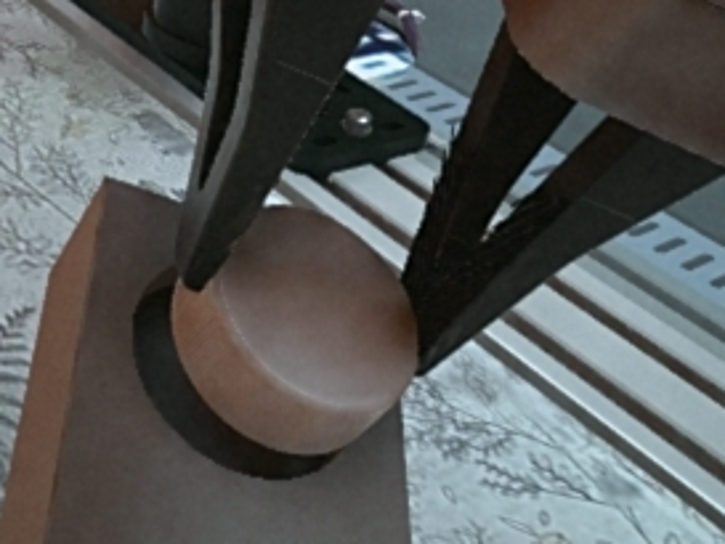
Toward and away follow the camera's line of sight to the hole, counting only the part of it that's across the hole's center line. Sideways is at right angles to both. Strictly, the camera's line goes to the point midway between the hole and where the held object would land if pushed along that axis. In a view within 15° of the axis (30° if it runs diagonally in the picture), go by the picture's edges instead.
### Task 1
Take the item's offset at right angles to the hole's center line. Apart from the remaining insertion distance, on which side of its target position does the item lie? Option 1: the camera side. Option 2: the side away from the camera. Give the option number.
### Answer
2
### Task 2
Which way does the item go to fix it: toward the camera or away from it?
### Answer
Toward the camera, 3.8 mm.
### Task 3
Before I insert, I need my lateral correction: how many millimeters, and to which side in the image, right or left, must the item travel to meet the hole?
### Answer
1.7 mm, left
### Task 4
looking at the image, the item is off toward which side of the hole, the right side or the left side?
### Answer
the right side
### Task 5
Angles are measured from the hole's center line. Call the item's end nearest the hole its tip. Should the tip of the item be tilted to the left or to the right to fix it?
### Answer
The tip should be tilted to the right.
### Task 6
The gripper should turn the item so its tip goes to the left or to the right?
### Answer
So the tip goes to the right.
